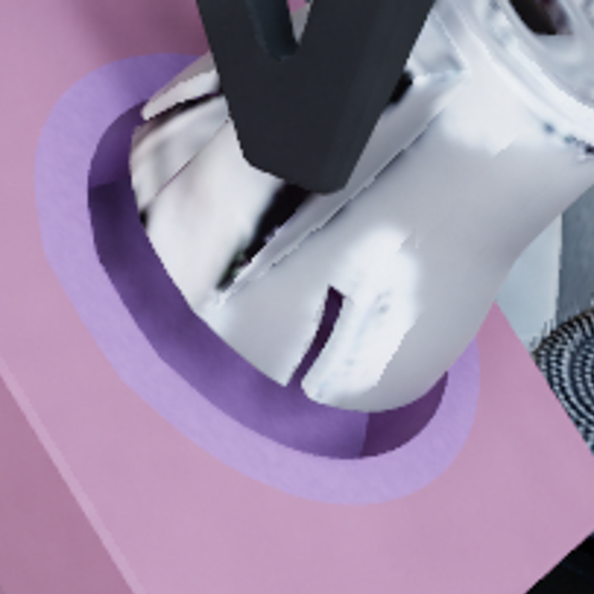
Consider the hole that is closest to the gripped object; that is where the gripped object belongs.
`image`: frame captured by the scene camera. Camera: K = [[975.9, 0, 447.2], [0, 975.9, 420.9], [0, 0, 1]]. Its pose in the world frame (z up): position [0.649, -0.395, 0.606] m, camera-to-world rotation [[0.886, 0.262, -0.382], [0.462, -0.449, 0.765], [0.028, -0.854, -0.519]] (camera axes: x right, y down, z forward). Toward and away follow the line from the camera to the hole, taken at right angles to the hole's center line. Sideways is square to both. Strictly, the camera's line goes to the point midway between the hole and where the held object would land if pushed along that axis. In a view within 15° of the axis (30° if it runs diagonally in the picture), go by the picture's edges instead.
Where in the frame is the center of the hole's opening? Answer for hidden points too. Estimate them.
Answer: [293, 266]

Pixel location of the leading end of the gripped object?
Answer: [310, 238]

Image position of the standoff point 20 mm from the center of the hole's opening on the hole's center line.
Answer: [364, 196]

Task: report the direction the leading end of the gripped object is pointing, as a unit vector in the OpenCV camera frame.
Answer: [-0.66, 0.42, 0.62]

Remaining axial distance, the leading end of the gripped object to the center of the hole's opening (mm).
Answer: 1.5 mm

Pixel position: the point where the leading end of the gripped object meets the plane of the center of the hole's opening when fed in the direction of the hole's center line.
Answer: [305, 243]

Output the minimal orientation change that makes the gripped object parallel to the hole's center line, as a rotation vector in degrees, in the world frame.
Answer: [1, -1, -1]

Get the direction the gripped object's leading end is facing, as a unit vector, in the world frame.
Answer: [-0.71, -0.02, -0.70]

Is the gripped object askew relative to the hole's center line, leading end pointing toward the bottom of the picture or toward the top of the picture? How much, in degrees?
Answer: 1° up

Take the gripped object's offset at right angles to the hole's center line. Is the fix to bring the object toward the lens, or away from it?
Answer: Toward the lens, 6.5 mm.

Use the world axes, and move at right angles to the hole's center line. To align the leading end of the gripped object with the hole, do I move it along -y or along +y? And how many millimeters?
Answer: 6.1 mm -y
